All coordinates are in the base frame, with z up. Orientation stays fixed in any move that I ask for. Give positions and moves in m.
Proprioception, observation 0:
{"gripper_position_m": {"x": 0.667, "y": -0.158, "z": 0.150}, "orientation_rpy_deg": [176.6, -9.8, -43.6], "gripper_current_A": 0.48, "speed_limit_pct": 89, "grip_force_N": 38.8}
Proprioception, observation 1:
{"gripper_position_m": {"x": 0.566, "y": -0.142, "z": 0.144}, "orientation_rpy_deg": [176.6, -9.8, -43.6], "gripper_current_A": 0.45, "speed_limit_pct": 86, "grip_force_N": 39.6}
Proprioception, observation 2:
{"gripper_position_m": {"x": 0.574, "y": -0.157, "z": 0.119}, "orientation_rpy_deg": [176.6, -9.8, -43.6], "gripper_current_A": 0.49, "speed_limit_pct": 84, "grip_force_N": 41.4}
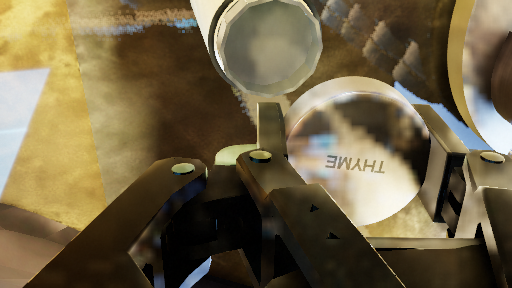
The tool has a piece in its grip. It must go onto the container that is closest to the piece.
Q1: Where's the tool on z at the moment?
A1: 0.119 m
